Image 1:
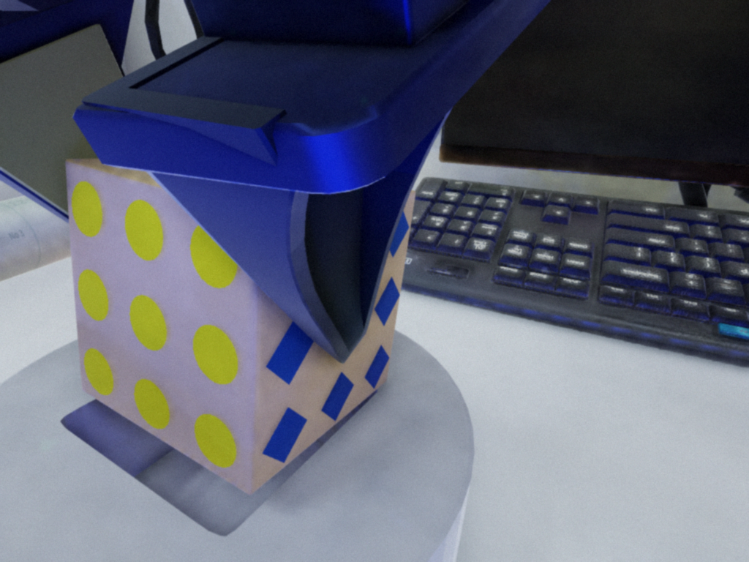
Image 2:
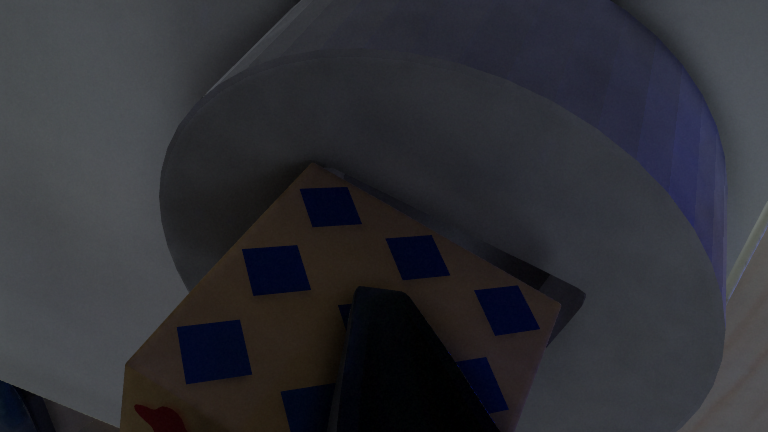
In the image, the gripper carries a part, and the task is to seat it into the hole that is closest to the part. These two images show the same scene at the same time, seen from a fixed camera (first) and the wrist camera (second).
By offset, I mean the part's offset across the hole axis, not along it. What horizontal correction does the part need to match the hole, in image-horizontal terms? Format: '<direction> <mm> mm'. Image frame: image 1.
left 4.4 mm

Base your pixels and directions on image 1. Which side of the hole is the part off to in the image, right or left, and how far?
Right, 4.4 mm

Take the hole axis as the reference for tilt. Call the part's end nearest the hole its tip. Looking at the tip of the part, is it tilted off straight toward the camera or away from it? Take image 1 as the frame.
Toward

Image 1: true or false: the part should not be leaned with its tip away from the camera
false

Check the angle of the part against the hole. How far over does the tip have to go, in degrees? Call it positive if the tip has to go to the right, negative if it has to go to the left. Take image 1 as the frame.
+5°

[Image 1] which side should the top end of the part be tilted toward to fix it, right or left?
left

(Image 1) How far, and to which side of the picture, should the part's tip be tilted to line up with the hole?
5° to the right
